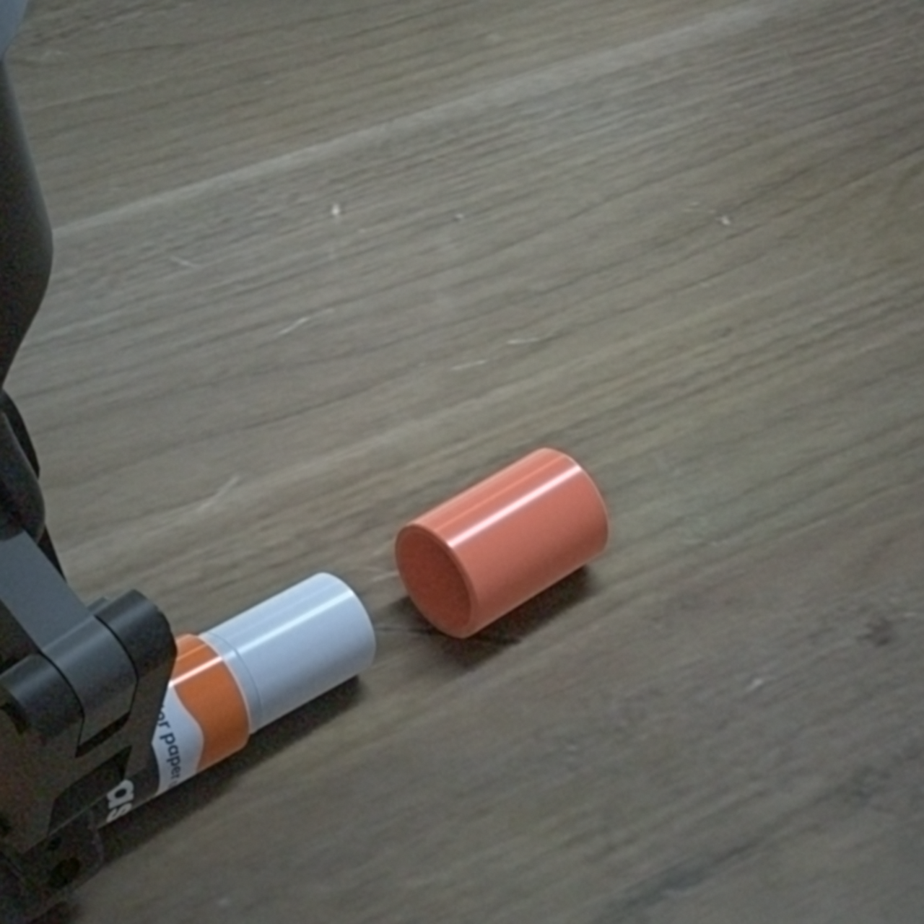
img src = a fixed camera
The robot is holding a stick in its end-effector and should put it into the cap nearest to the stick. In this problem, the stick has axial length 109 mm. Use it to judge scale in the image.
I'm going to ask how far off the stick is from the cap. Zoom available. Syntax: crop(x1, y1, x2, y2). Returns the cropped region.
crop(60, 380, 540, 860)
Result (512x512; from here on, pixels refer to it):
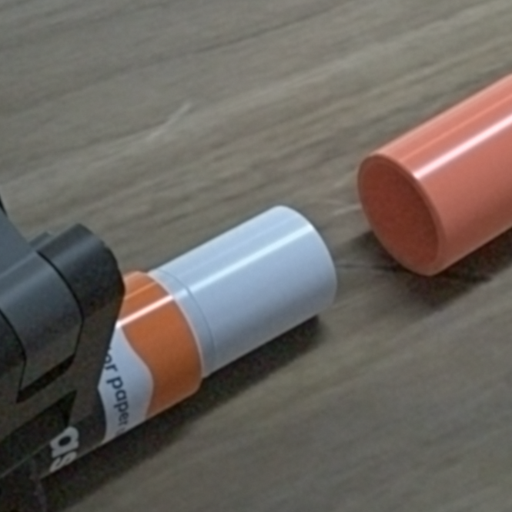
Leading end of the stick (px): (300, 257)
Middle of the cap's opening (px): (400, 215)
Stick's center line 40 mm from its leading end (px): (122, 353)
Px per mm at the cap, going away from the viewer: 2.6
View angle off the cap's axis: 62°
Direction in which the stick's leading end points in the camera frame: [0.75, -0.38, 0.54]
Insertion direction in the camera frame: [0.75, -0.43, 0.50]
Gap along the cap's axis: 0.0194 m
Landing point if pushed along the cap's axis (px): (381, 209)
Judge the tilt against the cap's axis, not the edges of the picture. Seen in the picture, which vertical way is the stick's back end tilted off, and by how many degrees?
Up, 2°
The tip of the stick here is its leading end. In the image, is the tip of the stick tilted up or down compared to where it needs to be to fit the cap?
down
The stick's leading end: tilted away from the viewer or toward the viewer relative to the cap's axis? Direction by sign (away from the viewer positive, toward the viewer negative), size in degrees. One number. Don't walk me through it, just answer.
2
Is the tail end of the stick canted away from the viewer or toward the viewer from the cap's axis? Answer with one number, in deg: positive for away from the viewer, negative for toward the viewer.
-2
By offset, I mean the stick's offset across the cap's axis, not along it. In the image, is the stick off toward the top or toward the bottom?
Top
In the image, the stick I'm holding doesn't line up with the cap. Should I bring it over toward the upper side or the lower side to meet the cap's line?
lower
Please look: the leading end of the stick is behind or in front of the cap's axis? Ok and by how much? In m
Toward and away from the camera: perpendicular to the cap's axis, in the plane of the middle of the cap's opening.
Behind, 0.0050 m
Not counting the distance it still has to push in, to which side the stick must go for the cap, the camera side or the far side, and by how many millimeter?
To the camera side, 5.0 mm.
